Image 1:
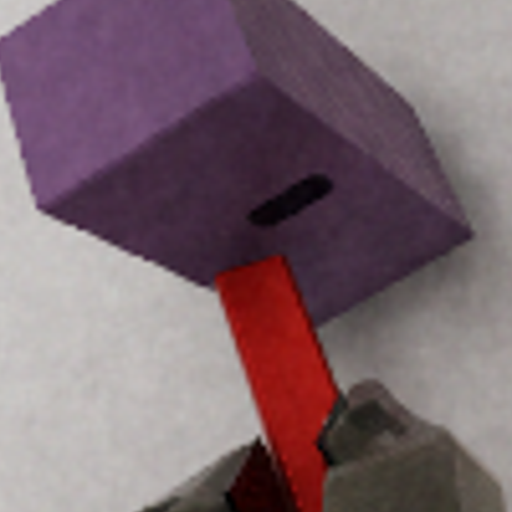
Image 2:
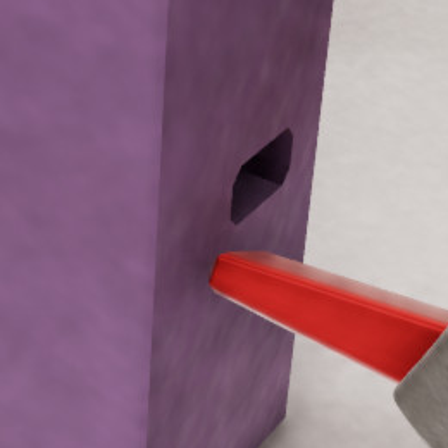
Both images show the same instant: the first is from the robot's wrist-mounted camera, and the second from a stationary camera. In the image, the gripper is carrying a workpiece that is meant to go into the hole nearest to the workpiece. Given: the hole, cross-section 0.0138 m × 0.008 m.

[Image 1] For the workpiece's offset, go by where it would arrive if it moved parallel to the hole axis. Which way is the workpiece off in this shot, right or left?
It's off to the left.
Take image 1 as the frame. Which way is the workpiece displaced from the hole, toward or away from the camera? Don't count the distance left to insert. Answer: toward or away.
away
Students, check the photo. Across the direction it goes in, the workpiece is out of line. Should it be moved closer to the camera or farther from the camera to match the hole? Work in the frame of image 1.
Closer
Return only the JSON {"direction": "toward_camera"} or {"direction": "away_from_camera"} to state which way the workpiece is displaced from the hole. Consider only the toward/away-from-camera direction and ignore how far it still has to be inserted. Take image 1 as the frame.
{"direction": "away_from_camera"}
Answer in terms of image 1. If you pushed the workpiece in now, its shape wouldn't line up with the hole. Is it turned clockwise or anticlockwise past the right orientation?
It's turned clockwise past it.
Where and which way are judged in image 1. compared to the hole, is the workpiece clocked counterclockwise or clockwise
clockwise
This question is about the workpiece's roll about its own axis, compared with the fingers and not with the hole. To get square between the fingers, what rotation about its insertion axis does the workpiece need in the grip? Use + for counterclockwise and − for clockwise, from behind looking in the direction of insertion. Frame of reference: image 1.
22°
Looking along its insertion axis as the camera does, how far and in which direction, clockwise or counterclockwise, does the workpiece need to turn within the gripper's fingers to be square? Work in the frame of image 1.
It needs to turn 22° counterclockwise in the fingers.
